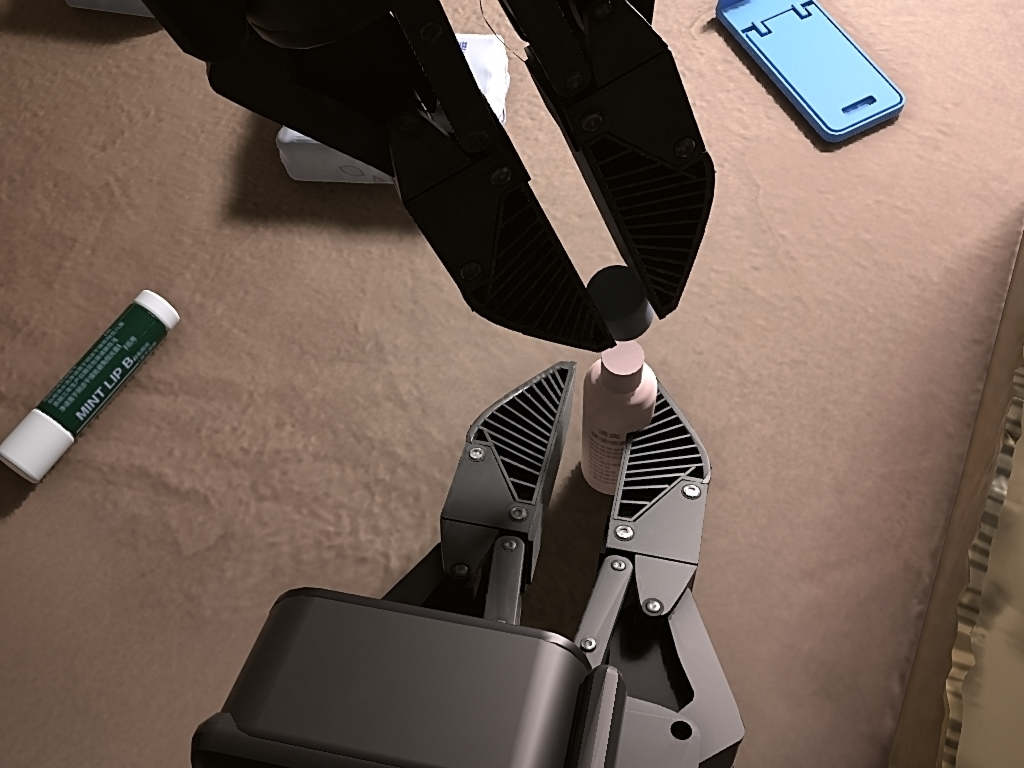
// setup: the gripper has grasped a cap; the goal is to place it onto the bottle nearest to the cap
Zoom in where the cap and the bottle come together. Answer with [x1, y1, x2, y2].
[550, 240, 720, 410]
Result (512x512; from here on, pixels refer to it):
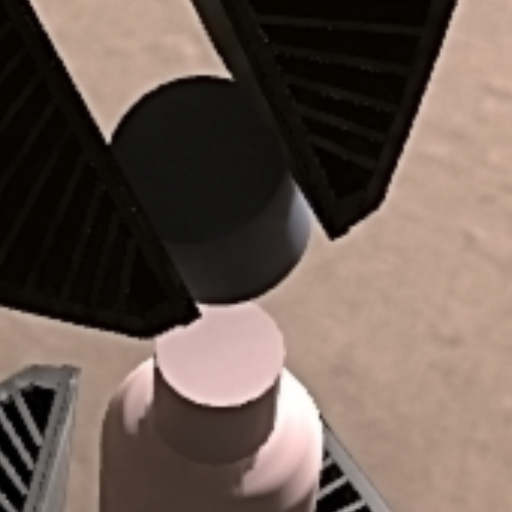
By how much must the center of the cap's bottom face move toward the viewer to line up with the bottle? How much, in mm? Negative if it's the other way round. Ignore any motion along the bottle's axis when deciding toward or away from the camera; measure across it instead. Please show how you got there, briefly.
Bottom at [226, 229], bottle at [219, 349]
Gap along the axis ≈ 14.1 mm
Pushed straight on, it lands at [220, 313]
Its miss has a component of 36.6 px away from the viewer
Scale that way ≈ 9.65 px/mm
Offset = 36.6 / 9.65 = 3.8 mm
=> 3.8
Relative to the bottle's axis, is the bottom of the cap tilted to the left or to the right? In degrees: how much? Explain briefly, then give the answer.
Bottom at [226, 229]
10 mm back along its center line: [204, 179]
If it were straight, that would be at [232, 165]
The difference has a component of 26.2 px to the left
At about 12.04 px/mm, that's 26.2 / 12.04 = 2.2 mm
Its tail end leans asin(2.2 / 10) = 13° that way, so its bottom points to the right
=> right, 13°
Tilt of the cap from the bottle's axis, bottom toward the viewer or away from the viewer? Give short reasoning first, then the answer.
Bottom at [226, 229]
10 mm back along its center line: [204, 179]
If it were straight, that would be at [232, 165]
The difference has a component of 13.4 px toward the viewer
At about 10.08 px/mm, that's 13.4 / 10.08 = 1.3 mm
Its tail end leans asin(1.3 / 10) = 7° that way, so its bottom points away from the viewer
=> away
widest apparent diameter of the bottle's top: 129 px
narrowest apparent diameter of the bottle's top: 110 px
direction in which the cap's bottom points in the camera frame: [0.27, 0.36, 0.89]
